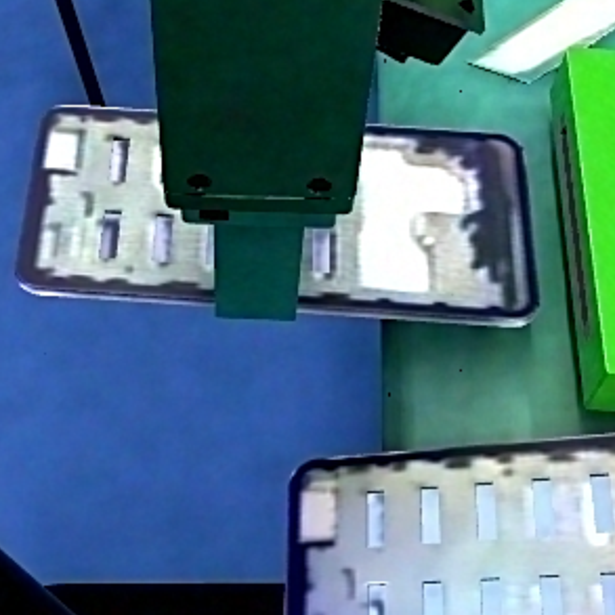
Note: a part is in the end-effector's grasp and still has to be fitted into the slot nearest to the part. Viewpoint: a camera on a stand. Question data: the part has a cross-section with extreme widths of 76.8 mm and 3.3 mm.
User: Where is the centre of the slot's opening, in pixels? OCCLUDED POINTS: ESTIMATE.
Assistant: (573, 220)
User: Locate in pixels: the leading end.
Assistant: (532, 226)
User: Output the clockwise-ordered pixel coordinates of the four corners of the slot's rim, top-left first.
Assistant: (565, 124), (588, 318), (583, 327), (561, 134)
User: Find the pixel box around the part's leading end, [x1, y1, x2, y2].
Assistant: [522, 144, 542, 315]
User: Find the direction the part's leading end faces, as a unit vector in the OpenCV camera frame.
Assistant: [1.00, 0.07, -0.03]
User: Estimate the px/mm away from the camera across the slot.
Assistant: 0.9
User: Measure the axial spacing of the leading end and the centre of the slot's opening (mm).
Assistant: 13
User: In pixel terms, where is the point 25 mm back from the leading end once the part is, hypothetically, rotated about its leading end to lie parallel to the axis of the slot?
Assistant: (454, 220)
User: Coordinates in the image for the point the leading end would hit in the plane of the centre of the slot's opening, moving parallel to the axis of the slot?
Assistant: (572, 229)
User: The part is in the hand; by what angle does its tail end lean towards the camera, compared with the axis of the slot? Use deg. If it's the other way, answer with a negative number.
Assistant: 0
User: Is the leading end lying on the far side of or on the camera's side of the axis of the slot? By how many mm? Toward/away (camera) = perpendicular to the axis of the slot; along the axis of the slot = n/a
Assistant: Unclear from this view: probably between 7 mm to the camera's side and 3 mm to the far side. A closer look or another angle would help.
